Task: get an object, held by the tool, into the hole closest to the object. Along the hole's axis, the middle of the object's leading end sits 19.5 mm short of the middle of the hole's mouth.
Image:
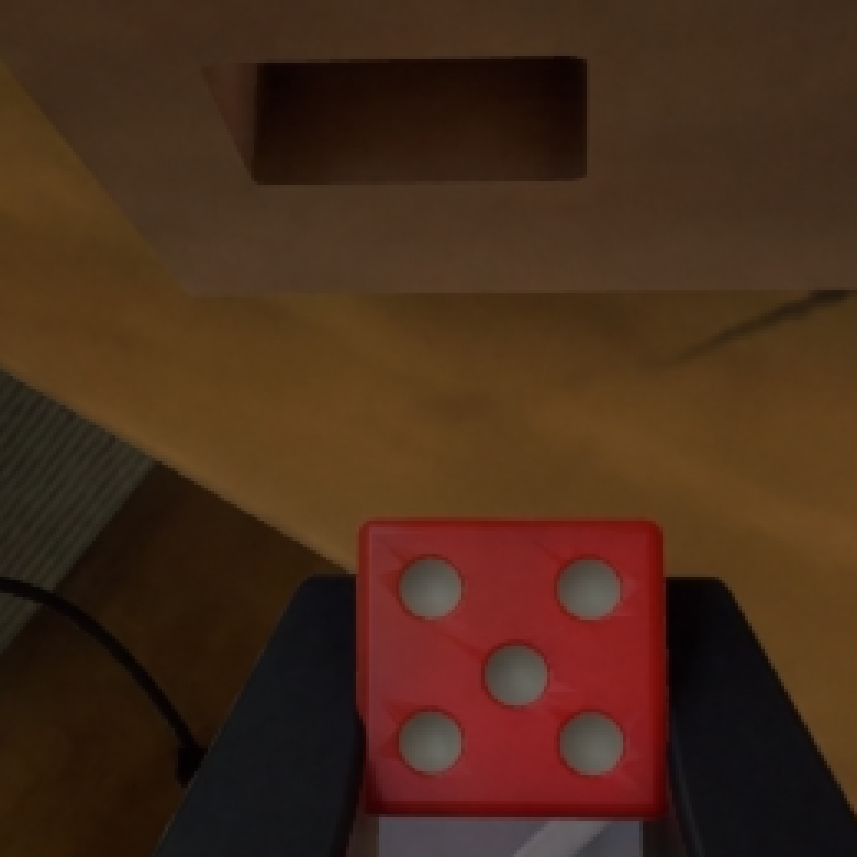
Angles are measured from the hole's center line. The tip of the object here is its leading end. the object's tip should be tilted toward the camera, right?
no
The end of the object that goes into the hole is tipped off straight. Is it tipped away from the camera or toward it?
toward
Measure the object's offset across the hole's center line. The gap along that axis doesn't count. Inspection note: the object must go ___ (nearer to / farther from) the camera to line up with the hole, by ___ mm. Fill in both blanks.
Nearer to, 10 mm
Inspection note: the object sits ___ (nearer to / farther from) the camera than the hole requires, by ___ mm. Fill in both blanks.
Farther from, 10 mm
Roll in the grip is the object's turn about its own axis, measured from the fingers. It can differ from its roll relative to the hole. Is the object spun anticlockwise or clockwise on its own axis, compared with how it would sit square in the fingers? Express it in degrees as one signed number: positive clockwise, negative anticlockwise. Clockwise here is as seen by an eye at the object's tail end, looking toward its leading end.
-4
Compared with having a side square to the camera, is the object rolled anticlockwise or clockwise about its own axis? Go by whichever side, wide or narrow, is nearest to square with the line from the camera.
anticlockwise
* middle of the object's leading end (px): (511, 535)
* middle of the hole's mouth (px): (406, 126)
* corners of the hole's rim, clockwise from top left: (186, 63), (585, 55), (596, 180), (256, 185)
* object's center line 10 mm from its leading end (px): (510, 725)
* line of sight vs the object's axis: 83 deg
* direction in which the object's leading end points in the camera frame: [0.01, -0.98, 0.22]
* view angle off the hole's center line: 69 deg
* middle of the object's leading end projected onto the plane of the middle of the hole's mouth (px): (515, 189)
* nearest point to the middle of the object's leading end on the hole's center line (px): (397, 501)
